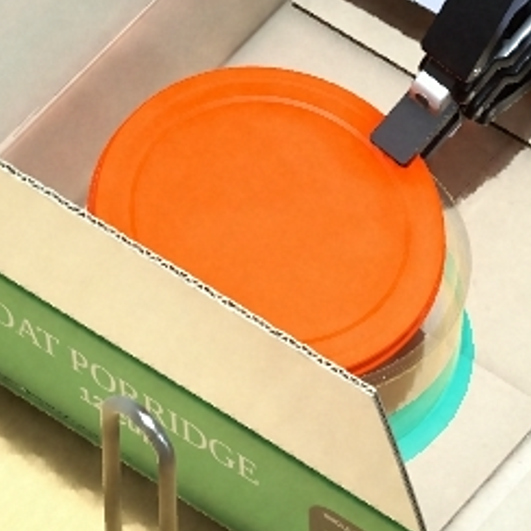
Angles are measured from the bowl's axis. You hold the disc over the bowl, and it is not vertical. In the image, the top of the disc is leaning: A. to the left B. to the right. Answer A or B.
B
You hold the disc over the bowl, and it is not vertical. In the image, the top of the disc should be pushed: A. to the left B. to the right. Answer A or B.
A
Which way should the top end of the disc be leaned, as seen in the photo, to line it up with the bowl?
Left
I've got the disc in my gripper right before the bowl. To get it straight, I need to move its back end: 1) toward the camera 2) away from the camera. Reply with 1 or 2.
2
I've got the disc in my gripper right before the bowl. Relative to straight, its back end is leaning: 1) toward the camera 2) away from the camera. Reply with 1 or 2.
1
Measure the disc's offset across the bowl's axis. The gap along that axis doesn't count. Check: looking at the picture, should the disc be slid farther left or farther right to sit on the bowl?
Farther right
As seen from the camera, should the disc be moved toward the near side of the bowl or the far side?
far
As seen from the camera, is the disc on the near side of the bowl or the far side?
near
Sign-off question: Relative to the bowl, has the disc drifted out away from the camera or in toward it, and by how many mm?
In toward the camera, 6.0 mm
